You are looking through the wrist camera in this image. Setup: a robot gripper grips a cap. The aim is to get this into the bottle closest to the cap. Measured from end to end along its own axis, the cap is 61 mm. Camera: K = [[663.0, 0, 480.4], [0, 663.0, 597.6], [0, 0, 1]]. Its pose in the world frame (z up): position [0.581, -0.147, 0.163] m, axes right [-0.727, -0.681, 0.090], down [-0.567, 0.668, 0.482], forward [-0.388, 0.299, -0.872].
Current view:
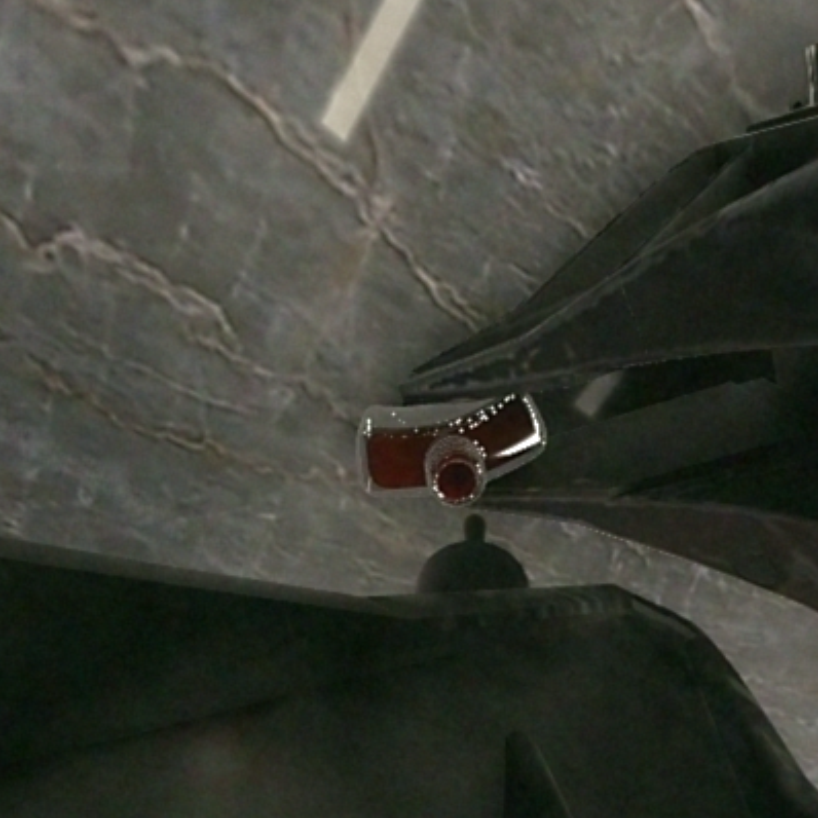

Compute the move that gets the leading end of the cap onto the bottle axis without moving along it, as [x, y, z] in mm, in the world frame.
[1.2, 1.2, 0.0]
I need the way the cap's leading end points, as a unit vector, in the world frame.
[-0.07, -0.06, -1.00]
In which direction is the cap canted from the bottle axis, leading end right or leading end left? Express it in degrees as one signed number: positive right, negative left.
5.4
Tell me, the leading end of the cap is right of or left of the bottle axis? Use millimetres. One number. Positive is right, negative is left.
1.7
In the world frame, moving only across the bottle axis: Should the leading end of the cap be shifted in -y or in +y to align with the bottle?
+y
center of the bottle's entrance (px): (456, 481)
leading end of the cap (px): (474, 521)
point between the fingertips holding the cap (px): (519, 658)
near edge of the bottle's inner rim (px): (453, 462)
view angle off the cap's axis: 22.1 deg
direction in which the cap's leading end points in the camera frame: [0.01, -0.48, 0.88]
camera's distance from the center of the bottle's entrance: 13.0 cm
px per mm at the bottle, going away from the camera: 5.0
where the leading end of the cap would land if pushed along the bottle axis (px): (465, 480)
